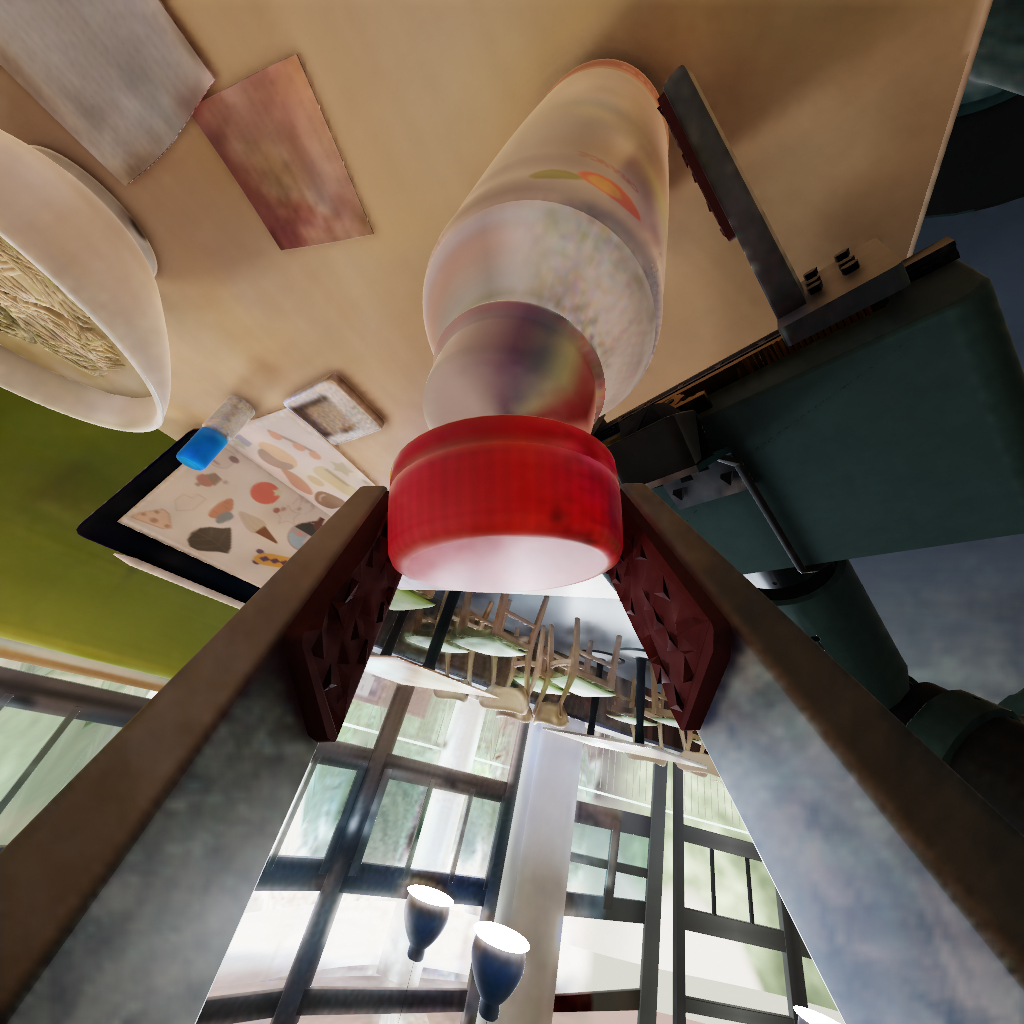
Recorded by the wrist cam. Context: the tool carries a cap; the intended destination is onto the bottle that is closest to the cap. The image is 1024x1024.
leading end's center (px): (504, 482)
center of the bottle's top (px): (503, 429)
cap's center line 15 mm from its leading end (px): (506, 558)
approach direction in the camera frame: [0.23, -0.82, 0.53]
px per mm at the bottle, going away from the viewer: 3.3
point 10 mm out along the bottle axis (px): (491, 464)
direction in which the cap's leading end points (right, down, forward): [-0.03, -0.91, 0.41]
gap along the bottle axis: 13.7 mm
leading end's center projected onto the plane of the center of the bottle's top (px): (520, 432)

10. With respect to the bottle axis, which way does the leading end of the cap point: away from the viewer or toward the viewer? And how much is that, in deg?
toward, 5.3°

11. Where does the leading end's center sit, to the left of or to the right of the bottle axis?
right

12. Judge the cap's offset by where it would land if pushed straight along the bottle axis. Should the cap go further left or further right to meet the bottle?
left

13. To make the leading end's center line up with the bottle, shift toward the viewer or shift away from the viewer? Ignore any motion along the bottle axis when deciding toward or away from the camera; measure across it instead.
away
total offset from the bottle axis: 3.7 mm
